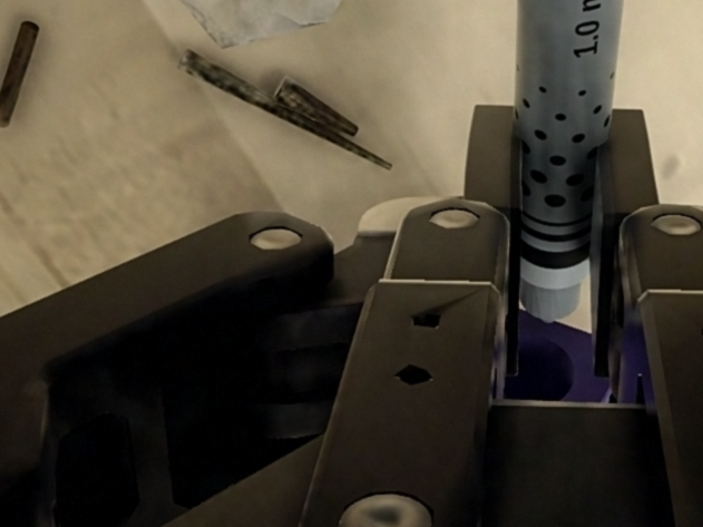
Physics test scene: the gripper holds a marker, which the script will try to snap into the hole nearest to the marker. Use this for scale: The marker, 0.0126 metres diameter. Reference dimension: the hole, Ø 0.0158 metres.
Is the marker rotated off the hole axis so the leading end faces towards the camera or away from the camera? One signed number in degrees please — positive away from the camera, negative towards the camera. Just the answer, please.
11

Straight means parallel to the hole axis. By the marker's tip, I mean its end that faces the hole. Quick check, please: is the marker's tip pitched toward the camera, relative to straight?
No

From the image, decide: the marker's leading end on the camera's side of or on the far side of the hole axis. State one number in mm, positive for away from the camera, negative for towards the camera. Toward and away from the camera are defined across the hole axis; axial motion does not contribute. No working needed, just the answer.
9.3

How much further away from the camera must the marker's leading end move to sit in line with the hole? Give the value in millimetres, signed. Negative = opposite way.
-9.3
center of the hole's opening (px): (523, 371)
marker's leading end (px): (548, 318)
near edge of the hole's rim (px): (520, 410)
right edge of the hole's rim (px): (574, 374)
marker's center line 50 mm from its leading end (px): (562, 94)
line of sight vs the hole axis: 43 deg
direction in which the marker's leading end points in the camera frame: [0.00, 0.61, 0.79]
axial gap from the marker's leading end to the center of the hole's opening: 2.3 mm
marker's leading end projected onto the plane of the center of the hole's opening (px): (547, 329)
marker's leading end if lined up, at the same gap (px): (523, 361)
